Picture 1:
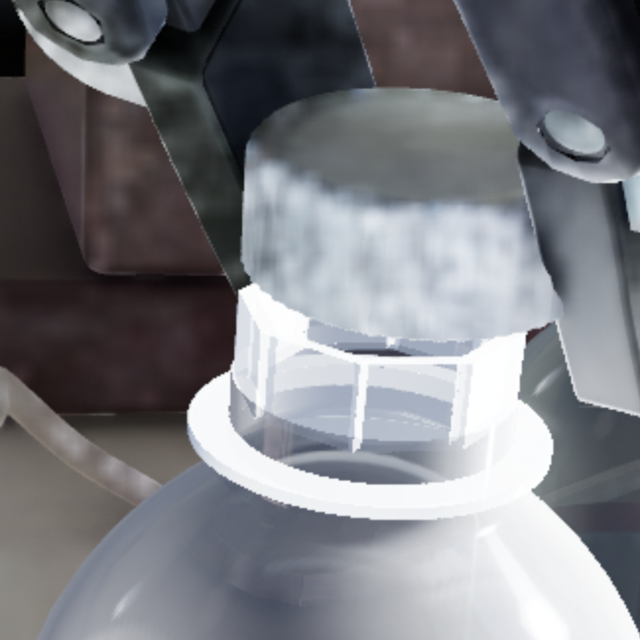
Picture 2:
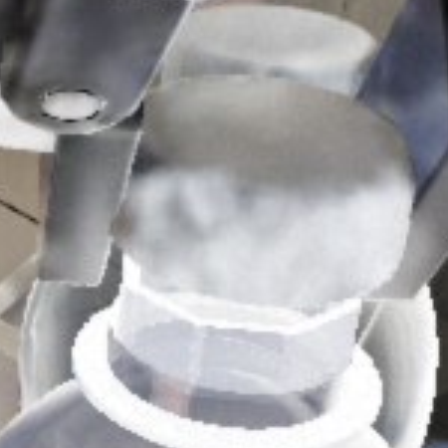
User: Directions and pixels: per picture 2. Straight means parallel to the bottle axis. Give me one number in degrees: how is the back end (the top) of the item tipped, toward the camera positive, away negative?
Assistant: +3°
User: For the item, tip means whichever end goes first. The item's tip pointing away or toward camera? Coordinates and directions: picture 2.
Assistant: away
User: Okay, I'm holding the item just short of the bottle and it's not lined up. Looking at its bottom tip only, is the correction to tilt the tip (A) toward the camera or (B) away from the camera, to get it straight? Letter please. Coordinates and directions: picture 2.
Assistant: A
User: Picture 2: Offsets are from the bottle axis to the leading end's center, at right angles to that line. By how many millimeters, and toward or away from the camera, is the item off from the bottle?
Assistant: 4 mm away from the camera.
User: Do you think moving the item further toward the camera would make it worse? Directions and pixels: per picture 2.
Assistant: No
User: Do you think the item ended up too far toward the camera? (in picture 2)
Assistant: No
